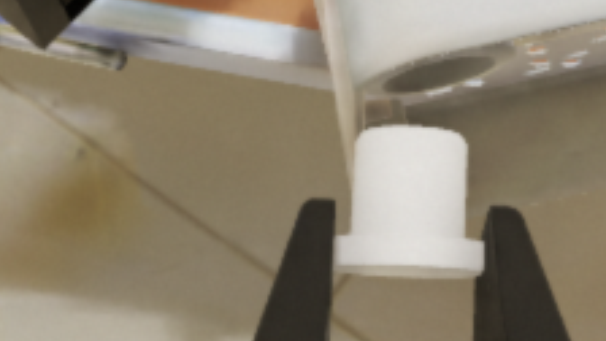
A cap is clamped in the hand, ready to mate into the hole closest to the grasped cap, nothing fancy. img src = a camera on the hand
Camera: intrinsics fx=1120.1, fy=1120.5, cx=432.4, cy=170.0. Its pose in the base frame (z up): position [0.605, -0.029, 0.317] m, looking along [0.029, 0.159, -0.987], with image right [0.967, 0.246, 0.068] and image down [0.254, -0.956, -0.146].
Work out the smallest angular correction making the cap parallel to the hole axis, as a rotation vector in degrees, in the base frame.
[0, 0, 15]
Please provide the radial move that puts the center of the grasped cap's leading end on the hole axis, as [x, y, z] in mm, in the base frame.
[4.2, 2.2, 0.1]
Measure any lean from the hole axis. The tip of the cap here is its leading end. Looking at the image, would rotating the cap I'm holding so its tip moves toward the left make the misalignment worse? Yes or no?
No
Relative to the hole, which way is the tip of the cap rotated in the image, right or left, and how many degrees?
Right, 15 degrees
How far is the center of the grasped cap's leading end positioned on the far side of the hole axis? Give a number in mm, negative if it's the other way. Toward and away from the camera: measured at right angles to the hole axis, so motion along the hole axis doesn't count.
-0.4
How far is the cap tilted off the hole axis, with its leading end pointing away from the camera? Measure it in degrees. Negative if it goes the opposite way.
2
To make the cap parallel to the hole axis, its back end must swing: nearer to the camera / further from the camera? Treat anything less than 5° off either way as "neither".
neither
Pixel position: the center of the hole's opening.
[438, 74]
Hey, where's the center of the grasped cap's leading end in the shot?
[411, 135]
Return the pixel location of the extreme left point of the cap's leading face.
[356, 134]
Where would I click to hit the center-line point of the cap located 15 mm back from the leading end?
[406, 264]
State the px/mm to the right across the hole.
8.5
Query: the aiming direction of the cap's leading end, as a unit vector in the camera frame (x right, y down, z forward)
[0.04, -0.99, 0.15]
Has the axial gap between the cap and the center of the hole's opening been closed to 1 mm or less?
No
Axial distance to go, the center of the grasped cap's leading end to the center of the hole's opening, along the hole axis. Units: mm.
6.5 mm
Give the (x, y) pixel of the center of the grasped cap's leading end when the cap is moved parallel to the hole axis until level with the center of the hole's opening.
[399, 82]
